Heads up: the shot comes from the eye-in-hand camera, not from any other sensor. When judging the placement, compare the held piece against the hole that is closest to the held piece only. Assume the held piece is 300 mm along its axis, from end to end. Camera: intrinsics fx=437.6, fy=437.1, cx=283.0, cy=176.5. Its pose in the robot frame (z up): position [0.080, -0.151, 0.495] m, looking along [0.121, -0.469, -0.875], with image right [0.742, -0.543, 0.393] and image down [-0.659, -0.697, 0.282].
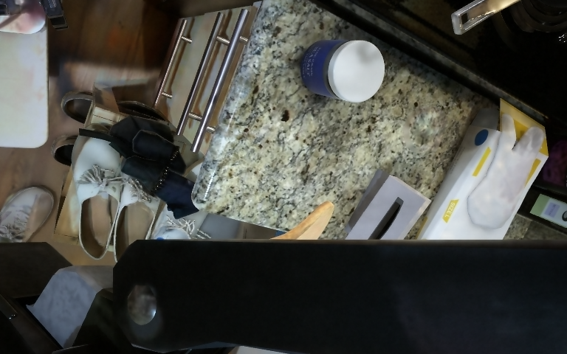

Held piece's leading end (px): (319,232)
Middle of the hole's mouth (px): (384,225)
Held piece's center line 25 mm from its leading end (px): (312,234)
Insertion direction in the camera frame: [0.47, 0.07, 0.88]

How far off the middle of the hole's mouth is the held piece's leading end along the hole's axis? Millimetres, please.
Unclear from nearly end-on: roughly 193 to 250 mm. A side view would settle it.
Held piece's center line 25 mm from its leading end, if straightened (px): (306,233)
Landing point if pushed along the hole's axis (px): (384,226)

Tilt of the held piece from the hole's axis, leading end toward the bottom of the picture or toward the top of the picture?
Up

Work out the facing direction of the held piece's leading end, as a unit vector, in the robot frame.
[0.31, -0.64, -0.70]

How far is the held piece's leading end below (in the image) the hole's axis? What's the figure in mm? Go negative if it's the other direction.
1.1

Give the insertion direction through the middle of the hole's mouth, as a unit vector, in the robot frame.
[0.40, -0.72, -0.57]

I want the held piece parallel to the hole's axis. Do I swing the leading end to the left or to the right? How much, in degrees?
10.5° right

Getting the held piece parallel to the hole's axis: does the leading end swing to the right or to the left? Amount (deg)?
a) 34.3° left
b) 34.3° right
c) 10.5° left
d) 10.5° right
d
